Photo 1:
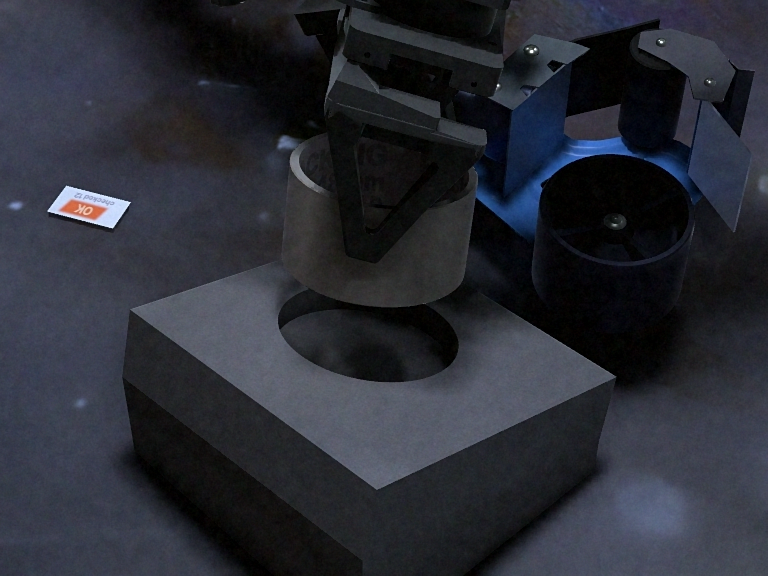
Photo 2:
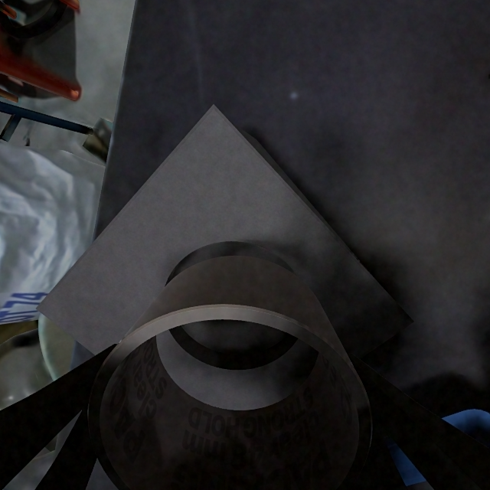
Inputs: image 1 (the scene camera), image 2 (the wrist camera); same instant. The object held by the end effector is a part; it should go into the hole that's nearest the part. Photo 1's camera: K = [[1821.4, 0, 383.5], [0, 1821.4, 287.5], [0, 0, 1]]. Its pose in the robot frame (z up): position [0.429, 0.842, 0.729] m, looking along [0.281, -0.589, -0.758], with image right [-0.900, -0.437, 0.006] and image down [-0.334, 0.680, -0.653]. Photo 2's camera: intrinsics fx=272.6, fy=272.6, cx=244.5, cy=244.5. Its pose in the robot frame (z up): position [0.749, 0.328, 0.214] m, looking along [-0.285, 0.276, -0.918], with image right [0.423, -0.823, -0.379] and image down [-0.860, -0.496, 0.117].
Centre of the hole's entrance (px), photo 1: (368, 331)
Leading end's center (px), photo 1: (373, 262)
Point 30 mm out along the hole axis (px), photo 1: (379, 275)
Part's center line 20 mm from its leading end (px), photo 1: (377, 223)
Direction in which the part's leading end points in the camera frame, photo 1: [-0.11, 0.87, 0.48]
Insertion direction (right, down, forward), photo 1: [-0.17, 0.86, 0.49]
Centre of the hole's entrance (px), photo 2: (233, 310)
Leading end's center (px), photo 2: (237, 342)
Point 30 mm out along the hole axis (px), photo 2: (228, 342)
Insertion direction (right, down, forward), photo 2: [0.05, -0.29, 0.96]
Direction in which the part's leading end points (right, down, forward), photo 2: [0.03, -0.23, 0.97]
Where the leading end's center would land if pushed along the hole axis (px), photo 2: (241, 305)
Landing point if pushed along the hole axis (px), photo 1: (361, 324)
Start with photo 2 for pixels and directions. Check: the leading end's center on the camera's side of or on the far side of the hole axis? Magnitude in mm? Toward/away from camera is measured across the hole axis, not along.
4.1 mm to the camera's side
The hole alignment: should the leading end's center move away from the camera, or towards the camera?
Away
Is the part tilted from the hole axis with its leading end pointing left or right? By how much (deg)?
1° left
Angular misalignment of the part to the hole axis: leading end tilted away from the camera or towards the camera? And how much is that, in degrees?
4° away
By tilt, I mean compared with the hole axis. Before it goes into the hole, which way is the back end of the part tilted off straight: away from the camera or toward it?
The back end is tilted 4° toward the camera.
